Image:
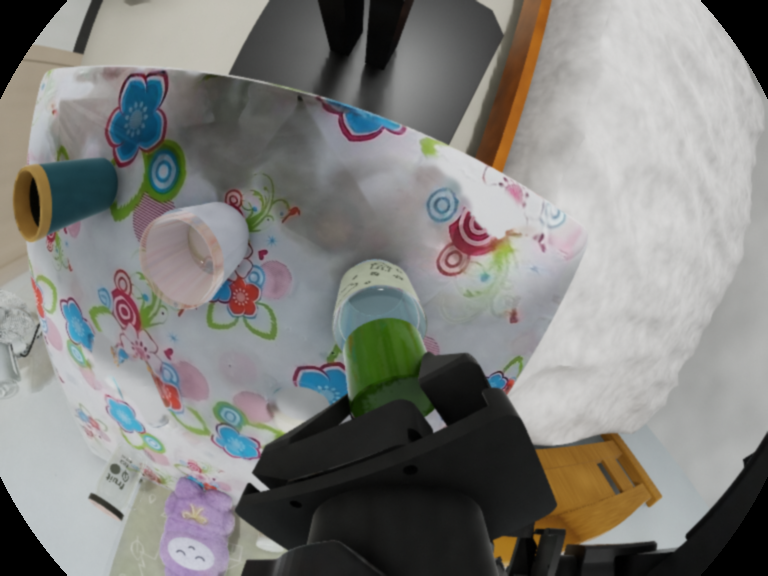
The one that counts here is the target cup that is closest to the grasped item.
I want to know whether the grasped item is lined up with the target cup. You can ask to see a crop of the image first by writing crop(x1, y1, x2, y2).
crop(250, 240, 450, 440)
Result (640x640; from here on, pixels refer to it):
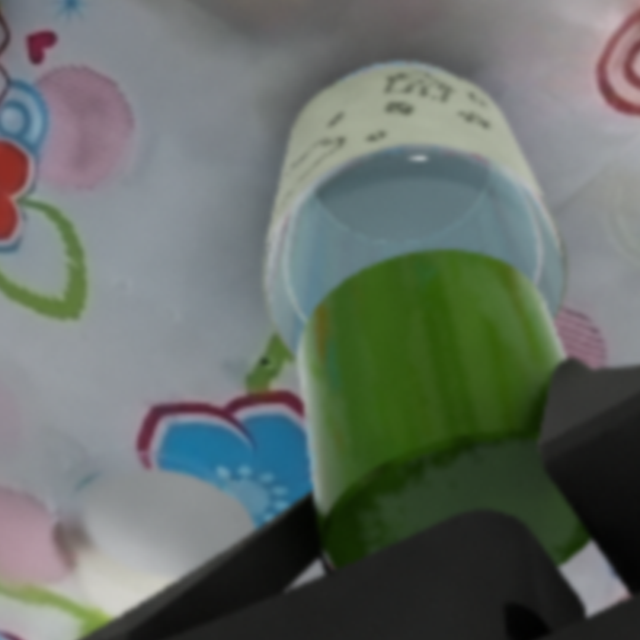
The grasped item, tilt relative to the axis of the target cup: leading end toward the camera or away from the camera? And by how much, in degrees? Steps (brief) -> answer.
Leading end at [425, 348]
30 mm back along its center line: [454, 462]
If it were straight, that would be at [439, 445]
The difference has a component of 20.8 px away from the camera
At about 4.05 px/mm, that's 20.8 / 4.05 = 5.1 mm
Its tail end leans asin(5.1 / 30) = 10° that way, so its leading end points toward the camera
So: 10° toward
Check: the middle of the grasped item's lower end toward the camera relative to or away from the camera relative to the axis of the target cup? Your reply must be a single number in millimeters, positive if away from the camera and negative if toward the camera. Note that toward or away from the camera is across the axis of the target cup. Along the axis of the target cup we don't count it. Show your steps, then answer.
Leading end at [425, 348], target cup at [417, 293]
Gap along the axis ≈ 15.7 mm
Pushed straight on, it lands at [420, 307]
Its miss has a component of 14.3 px away from the camera
Scale that way ≈ 3.85 px/mm
Offset = 14.3 / 3.85 = 3.7 mm
So: +3.7
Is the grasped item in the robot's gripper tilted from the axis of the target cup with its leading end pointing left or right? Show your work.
Leading end at [425, 348]
30 mm back along its center line: [454, 462]
If it were straight, that would be at [439, 445]
The difference has a component of 12.6 px right
At about 5.57 px/mm, that's 12.6 / 5.57 = 2.3 mm
Its tail end leans asin(2.3 / 30) = 4° that way, so its leading end points left
So: left
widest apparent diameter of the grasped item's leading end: 254 px
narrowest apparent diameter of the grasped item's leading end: 176 px
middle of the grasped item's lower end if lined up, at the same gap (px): [423, 334]
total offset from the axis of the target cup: 3.7 mm
